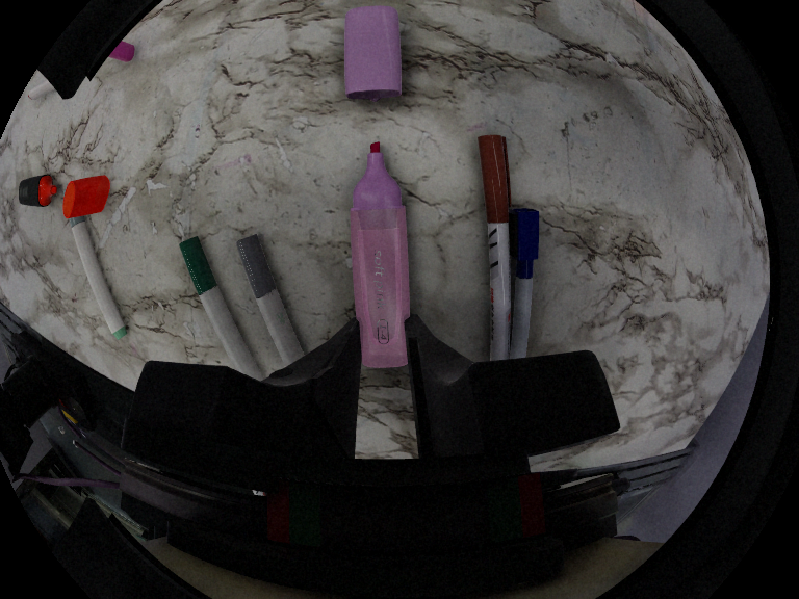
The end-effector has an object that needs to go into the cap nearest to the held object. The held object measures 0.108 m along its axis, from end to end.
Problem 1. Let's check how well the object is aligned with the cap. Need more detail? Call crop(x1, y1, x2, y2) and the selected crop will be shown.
crop(300, 50, 480, 230)
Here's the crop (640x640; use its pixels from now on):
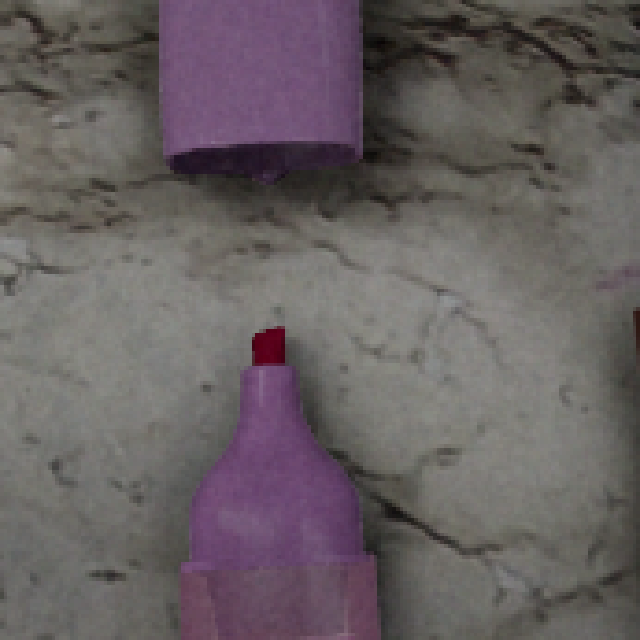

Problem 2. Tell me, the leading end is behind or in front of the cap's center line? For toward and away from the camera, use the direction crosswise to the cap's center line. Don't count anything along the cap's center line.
Behind

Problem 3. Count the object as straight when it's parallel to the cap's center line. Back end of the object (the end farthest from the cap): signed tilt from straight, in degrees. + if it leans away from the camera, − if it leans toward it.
-7°

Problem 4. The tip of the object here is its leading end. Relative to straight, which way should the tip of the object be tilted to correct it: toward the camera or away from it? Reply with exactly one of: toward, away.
toward
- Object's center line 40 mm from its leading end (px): x=280, y=633
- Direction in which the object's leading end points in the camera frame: [-0.04, -0.95, -0.30]
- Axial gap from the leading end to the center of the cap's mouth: 0.0211 m
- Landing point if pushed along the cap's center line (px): x=262, y=170
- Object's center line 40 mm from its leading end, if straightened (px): x=281, y=628
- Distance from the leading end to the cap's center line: 0.0063 m
